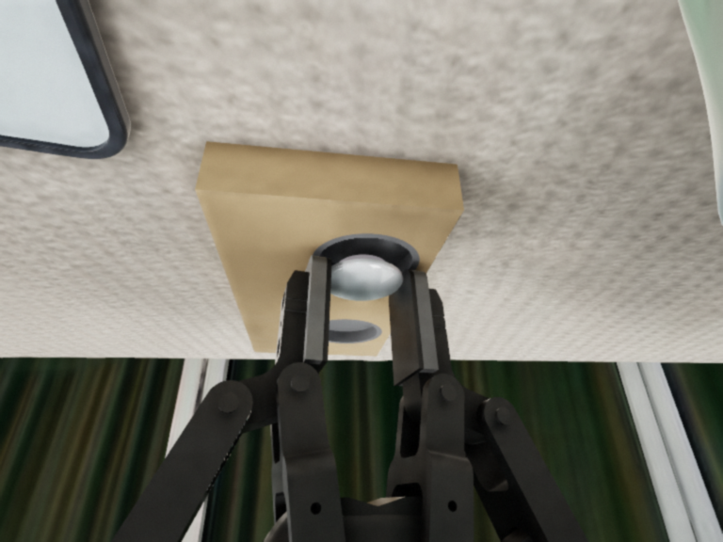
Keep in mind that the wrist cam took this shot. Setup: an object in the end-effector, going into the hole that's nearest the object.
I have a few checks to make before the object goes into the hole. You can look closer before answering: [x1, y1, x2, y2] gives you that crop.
[270, 190, 450, 370]
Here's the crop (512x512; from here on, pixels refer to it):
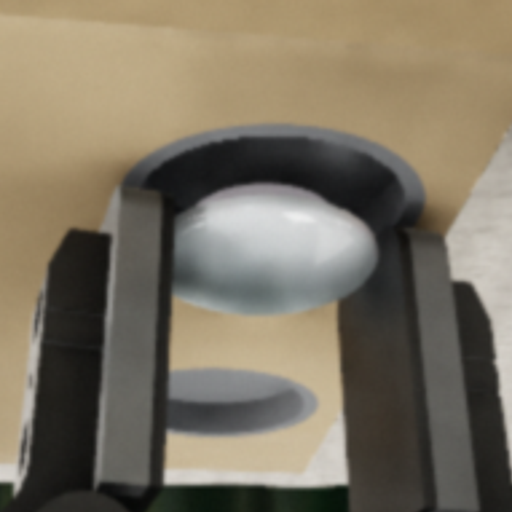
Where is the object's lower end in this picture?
(262, 222)
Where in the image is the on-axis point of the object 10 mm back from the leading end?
(263, 290)
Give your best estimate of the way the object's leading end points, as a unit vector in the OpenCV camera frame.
[-0.02, -0.87, 0.49]
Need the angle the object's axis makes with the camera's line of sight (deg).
60°
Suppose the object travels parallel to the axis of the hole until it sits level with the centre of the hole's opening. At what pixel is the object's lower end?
(262, 219)
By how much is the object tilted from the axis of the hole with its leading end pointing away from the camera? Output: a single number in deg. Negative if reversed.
2
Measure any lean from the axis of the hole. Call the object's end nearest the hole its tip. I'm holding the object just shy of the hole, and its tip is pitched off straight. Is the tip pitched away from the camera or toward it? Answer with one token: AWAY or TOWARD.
AWAY
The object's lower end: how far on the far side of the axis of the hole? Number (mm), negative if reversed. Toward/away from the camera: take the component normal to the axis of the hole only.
3.2
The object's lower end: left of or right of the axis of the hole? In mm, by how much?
left, 1.2 mm
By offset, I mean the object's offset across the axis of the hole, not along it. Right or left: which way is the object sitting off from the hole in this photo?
left
